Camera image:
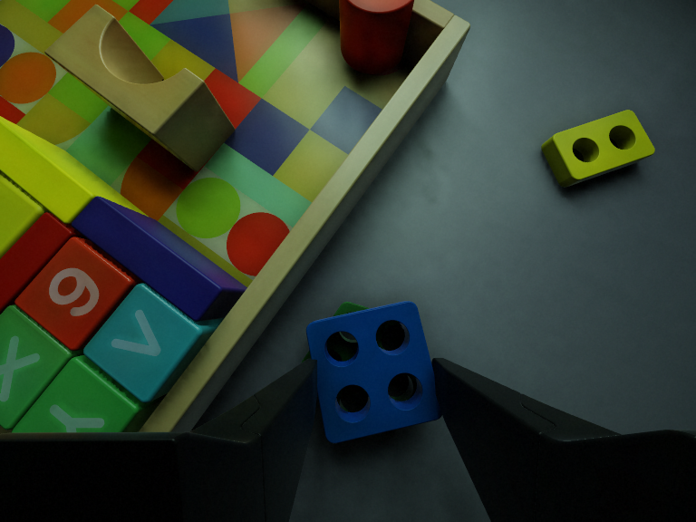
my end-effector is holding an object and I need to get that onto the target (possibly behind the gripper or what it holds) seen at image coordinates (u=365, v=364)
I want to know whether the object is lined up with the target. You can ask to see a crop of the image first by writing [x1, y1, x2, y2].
[240, 260, 470, 490]
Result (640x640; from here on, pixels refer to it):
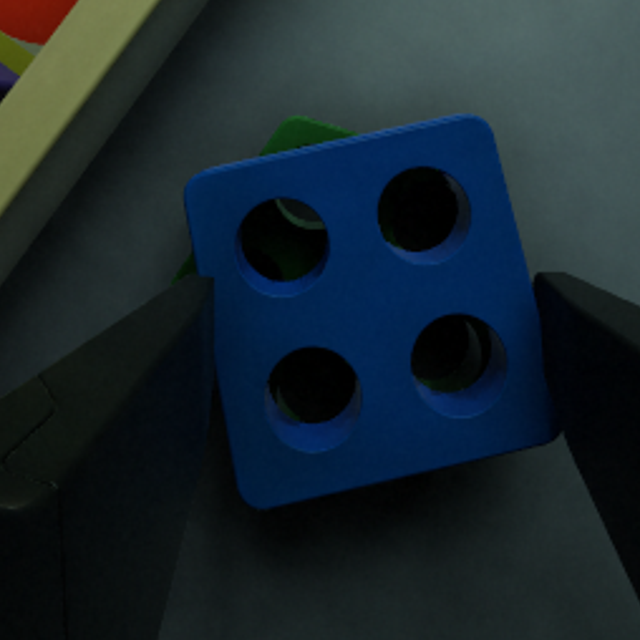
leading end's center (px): x=364, y=290
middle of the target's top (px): x=349, y=288
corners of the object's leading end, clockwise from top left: x=187, y=172, x=473, y=109, x=550, y=413, x=246, y=484
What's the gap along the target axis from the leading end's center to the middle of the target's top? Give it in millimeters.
Unclear from nearly end-on: about 0 to 7 mm. A look from the side would help.
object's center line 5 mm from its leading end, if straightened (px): x=367, y=298
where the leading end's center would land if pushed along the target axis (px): x=362, y=284
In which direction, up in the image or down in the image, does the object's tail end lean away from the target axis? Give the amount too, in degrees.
0 degrees
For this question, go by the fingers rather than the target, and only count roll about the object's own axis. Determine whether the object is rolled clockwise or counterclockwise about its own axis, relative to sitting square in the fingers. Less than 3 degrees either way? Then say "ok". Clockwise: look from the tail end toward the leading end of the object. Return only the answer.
counterclockwise
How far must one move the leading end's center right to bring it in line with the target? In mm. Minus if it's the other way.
-2
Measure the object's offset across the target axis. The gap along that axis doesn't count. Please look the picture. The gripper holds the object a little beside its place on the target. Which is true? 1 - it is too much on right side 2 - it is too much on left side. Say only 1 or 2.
1
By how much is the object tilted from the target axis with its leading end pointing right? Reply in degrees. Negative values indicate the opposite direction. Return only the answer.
0
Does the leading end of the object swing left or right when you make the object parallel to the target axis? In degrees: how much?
0 degrees
